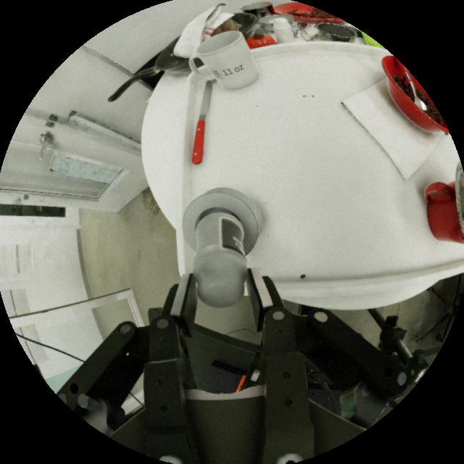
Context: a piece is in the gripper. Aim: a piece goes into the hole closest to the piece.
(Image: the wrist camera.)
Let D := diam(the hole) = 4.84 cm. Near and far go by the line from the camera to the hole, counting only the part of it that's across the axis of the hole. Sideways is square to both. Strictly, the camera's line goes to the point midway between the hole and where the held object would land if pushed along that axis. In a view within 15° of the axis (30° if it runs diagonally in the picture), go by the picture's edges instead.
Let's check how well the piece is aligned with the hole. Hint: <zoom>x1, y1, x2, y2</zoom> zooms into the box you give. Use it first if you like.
<zoom>160, 190, 310, 340</zoom>
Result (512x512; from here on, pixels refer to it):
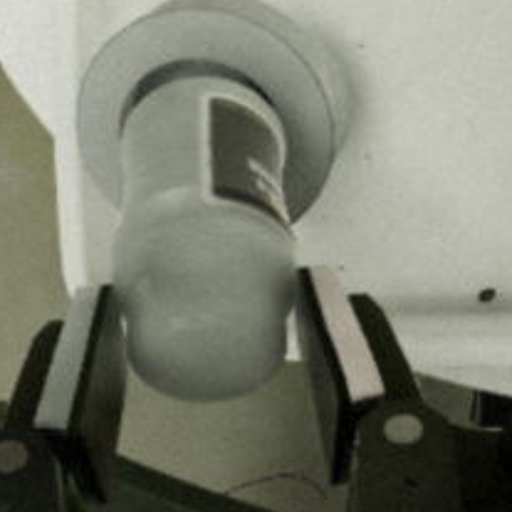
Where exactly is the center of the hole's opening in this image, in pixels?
(199, 140)
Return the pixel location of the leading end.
(202, 149)
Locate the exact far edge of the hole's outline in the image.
(168, 203)
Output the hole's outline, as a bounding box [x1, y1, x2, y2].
[119, 58, 284, 212]
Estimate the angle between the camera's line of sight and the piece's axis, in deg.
32°
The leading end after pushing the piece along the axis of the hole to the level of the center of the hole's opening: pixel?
(209, 135)
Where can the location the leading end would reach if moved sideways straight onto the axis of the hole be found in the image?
(192, 154)
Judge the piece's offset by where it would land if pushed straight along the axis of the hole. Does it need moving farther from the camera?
Yes.
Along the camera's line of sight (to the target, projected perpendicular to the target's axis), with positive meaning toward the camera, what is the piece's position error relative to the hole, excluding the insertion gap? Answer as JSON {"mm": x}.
{"mm": 2.8}
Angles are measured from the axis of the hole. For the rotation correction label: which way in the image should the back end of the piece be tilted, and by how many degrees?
Left, 13°
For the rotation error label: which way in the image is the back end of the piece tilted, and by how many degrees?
Right, 13°
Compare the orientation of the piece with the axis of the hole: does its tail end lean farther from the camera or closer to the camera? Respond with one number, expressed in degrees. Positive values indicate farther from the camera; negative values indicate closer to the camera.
1
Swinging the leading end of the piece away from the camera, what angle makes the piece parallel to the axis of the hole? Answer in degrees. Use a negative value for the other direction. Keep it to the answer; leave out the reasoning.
1
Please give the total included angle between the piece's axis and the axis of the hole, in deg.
14°
